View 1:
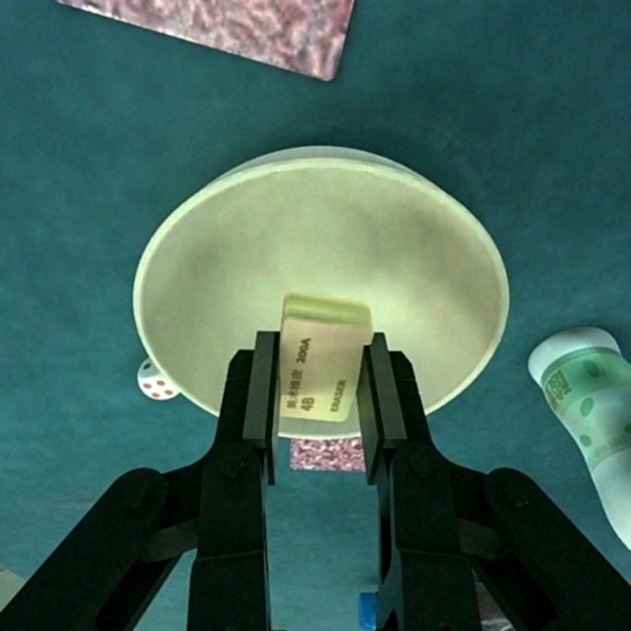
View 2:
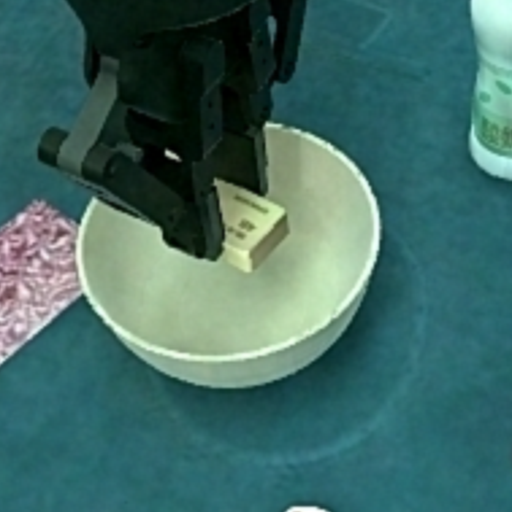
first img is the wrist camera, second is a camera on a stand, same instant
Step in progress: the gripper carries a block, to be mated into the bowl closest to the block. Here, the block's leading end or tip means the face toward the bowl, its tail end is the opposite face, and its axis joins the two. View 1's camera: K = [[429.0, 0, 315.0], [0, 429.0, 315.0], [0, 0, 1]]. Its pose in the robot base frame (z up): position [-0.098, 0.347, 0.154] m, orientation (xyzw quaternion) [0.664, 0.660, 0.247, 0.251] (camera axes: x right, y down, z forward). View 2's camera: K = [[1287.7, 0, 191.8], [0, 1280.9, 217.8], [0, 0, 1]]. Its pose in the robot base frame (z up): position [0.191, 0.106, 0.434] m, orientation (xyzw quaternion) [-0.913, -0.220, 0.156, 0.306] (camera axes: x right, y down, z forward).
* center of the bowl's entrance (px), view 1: (320, 338)
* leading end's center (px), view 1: (317, 346)
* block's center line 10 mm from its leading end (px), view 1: (318, 369)
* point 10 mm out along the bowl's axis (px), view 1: (320, 361)
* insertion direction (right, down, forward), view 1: [0.00, -0.66, 0.75]
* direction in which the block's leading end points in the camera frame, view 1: [-0.01, -0.64, 0.77]
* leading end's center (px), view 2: (226, 230)
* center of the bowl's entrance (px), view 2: (225, 231)
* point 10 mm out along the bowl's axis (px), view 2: (222, 215)
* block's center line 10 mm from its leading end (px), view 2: (223, 213)
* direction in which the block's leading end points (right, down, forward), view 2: [0.16, 0.64, 0.75]
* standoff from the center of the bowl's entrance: 2.2 mm
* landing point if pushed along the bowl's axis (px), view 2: (227, 234)
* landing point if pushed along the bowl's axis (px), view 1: (317, 341)
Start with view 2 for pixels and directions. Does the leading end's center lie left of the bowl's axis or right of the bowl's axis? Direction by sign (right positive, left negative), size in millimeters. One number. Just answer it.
0.5
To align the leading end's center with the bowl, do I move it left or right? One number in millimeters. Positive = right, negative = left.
-0.5
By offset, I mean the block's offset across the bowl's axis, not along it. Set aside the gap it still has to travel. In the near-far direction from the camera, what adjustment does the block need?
Move it farther from the camera.
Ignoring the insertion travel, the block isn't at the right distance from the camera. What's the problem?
It's too close to the camera.
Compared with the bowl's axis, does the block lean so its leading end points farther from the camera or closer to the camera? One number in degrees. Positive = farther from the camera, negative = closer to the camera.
-1
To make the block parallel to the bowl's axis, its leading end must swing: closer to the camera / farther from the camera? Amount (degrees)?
1 deg farther
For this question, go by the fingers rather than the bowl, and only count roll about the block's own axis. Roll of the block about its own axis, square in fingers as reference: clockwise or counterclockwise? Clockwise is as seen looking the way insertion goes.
clockwise
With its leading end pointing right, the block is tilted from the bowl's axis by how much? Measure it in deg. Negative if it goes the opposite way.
1
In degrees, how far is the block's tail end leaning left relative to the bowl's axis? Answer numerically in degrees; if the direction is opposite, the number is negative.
1
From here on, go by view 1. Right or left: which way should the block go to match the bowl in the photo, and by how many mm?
Right, 0.8 mm
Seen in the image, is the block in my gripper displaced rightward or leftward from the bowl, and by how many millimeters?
Leftward, 0.8 mm
